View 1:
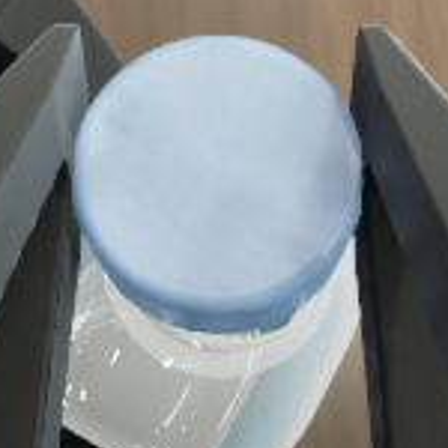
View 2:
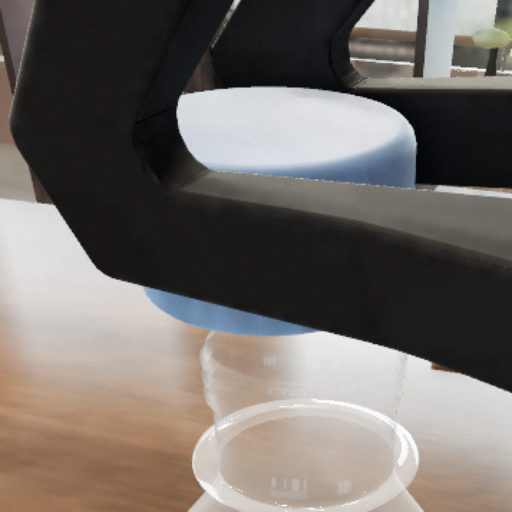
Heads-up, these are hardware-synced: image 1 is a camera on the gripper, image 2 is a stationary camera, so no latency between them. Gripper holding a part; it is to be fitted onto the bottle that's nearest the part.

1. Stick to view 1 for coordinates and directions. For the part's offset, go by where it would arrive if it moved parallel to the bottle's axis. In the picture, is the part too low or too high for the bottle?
It's too high in the picture.
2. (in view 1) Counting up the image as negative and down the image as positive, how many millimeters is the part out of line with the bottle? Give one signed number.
-1.6 mm
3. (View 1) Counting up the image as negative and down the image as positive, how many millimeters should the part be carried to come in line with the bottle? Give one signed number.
+1.6 mm
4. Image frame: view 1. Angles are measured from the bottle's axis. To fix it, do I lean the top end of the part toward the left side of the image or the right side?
Right side
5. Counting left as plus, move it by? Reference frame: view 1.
-4.1 mm
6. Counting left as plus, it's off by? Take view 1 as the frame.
4.1 mm
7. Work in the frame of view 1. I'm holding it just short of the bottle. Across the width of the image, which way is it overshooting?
To the left.
